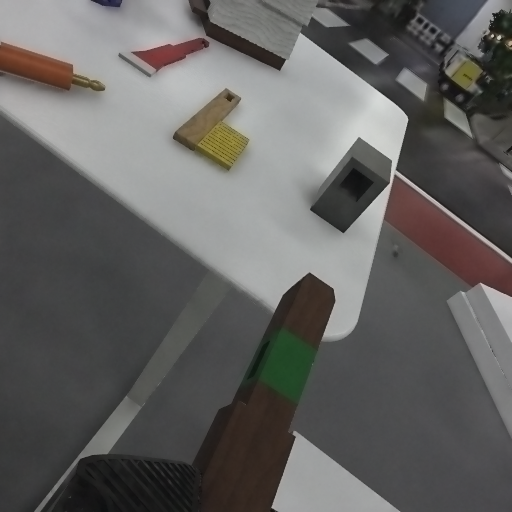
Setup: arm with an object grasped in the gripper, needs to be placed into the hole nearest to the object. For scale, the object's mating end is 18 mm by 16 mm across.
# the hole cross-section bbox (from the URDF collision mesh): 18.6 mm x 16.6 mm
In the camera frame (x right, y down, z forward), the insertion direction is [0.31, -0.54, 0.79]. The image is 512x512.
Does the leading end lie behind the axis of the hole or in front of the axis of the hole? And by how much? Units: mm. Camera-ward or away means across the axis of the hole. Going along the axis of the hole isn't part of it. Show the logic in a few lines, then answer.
Leading end at (312, 287), hole at (354, 185)
Gap along the axis ≈ 122.1 mm
Pushed straight in, it lands at (347, 177)
Its miss has a component of 6.2 px toward the viewer
Scale that way ≈ 1.42 px/mm
Offset = 6.2 / 1.42 = 4.4 mm
Answer: 4.4 mm in front
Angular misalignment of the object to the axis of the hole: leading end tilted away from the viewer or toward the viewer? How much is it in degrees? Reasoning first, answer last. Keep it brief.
If it were straight, the object would be seen about 39° from end-on
It's seen about 53° from end-on
Its rear end leans 53 - 39 = 14° away from the viewer, so its leading end points toward the viewer
Answer: 14° toward
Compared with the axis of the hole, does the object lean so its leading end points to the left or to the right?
right
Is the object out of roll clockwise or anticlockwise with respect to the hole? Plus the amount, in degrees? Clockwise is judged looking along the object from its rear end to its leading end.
2° clockwise
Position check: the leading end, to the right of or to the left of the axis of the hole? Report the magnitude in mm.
5.9 mm left
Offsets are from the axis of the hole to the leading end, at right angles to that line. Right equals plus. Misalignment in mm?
-5.9 mm
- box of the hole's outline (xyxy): [336, 167, 374, 202]
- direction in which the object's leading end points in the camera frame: [0.40, -0.69, 0.61]
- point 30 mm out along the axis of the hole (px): (349, 204)
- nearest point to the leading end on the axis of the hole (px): (323, 298)
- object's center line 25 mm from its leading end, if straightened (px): (299, 327)
